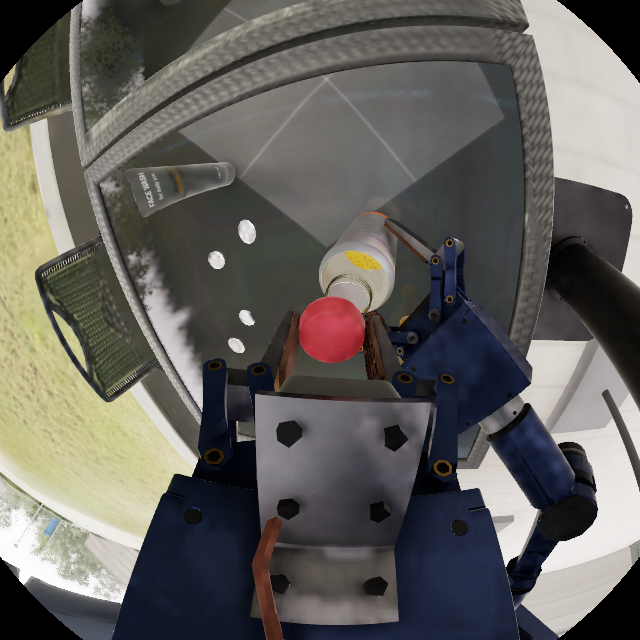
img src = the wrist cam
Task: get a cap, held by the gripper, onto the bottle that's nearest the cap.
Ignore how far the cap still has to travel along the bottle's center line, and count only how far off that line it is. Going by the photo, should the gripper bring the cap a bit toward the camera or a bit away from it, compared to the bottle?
A bit toward the camera, 7 mm.
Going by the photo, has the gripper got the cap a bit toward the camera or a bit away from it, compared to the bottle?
A bit away from the camera, 7 mm.
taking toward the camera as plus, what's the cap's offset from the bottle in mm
-7 mm
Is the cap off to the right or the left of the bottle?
It's off to the left.
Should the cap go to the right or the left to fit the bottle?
It should go to the right.
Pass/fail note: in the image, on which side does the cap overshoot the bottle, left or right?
Left
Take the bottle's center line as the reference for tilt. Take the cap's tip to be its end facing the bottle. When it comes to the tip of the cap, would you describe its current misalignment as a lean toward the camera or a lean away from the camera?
Away
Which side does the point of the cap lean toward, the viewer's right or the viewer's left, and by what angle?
The viewer's left, 12°
